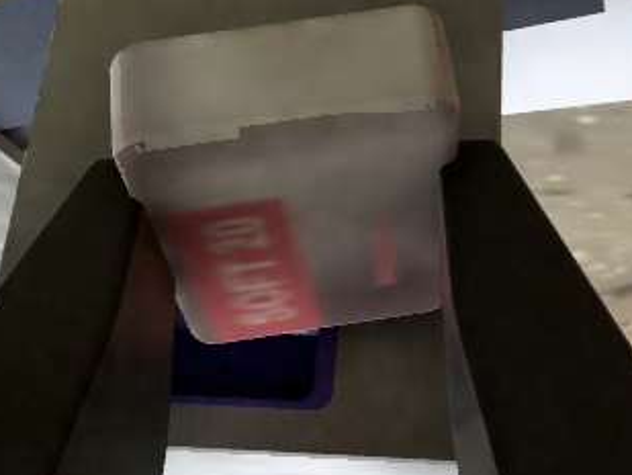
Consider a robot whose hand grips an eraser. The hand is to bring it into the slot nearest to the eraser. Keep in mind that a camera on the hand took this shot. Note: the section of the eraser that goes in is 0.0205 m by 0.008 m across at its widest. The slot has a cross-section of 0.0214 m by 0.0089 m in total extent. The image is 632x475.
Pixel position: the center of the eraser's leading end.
(318, 284)

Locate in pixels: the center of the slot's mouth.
(188, 341)

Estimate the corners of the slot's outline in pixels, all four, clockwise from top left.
(71, 284), (320, 296), (311, 401), (50, 388)

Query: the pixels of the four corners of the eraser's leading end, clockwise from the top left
(189, 257), (434, 220), (451, 312), (195, 351)

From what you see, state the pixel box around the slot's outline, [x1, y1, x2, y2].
[50, 284, 320, 401]

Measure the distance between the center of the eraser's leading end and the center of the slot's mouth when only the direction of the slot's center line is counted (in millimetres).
7 mm

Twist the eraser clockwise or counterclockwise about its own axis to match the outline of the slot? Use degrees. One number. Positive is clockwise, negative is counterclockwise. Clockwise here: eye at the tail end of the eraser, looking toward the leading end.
12

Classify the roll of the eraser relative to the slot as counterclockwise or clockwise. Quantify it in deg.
counterclockwise, 12°

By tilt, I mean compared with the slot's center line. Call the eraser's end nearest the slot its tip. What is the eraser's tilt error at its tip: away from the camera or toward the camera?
The tip is off by 3° toward the camera.

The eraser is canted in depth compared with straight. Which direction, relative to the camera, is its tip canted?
Toward the camera

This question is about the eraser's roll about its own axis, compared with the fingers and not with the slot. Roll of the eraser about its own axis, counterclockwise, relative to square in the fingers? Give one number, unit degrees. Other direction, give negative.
6
